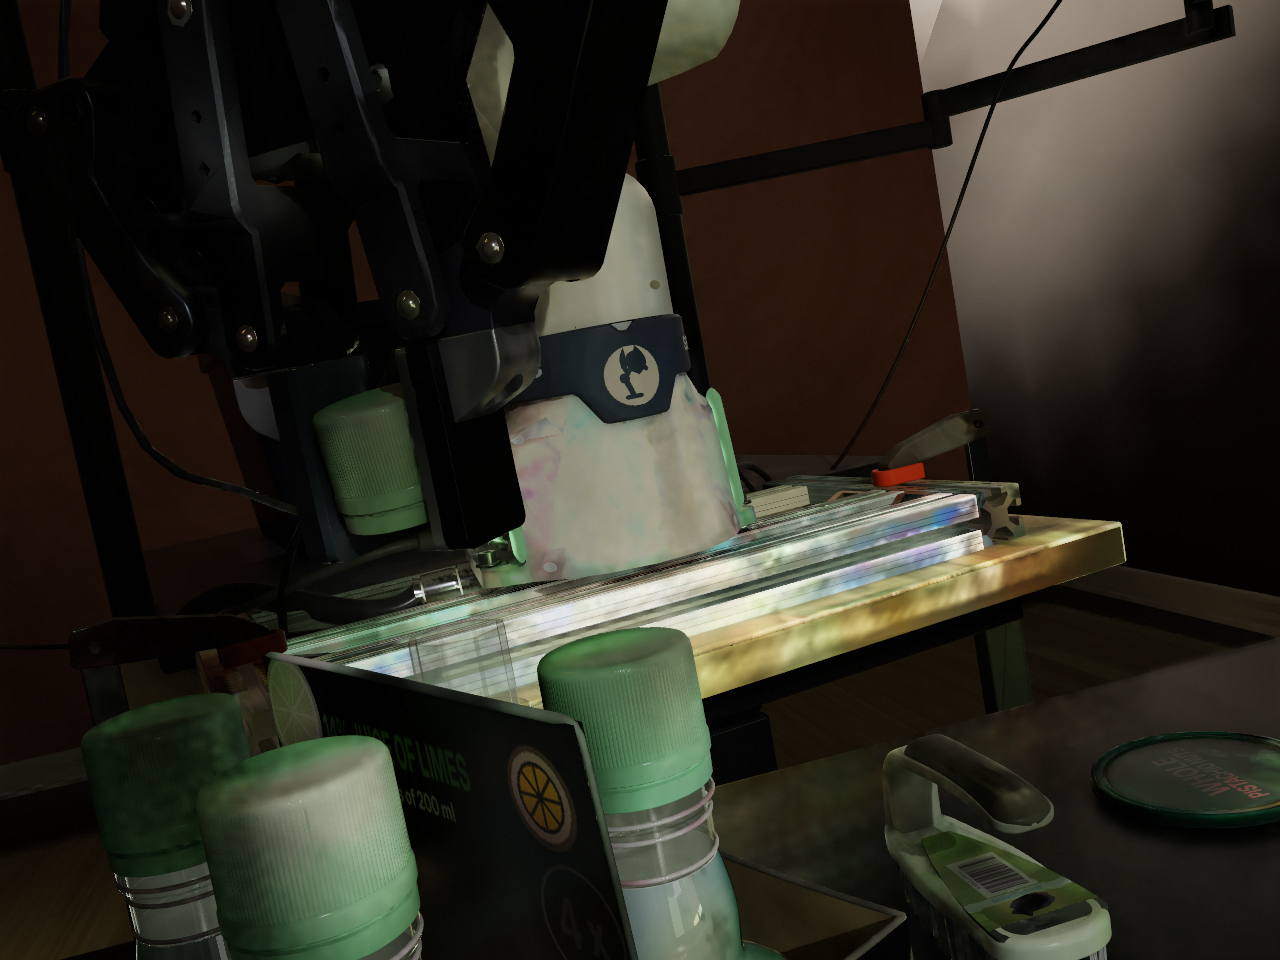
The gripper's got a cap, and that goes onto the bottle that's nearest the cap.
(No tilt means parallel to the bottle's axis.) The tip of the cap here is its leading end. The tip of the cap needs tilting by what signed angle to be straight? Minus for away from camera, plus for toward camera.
+9°

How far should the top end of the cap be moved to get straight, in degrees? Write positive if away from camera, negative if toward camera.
+9°

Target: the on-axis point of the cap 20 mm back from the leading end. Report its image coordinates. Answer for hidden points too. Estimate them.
(380, 411)

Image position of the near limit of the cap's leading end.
(415, 526)

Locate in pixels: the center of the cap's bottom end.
(412, 510)

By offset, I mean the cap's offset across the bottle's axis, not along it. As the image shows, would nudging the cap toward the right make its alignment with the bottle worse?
No

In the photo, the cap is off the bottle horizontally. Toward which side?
The left side

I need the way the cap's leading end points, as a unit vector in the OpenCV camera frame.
[0.24, 0.93, 0.27]

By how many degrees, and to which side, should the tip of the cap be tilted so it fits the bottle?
6° to the left

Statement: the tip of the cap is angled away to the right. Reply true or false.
true

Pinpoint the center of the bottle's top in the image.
(456, 632)

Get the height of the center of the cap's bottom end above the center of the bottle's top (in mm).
26.8 mm

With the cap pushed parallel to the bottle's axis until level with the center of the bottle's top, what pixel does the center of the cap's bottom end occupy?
(439, 644)

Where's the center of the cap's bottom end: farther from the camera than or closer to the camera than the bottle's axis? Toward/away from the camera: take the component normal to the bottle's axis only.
Closer

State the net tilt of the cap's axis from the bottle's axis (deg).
10°
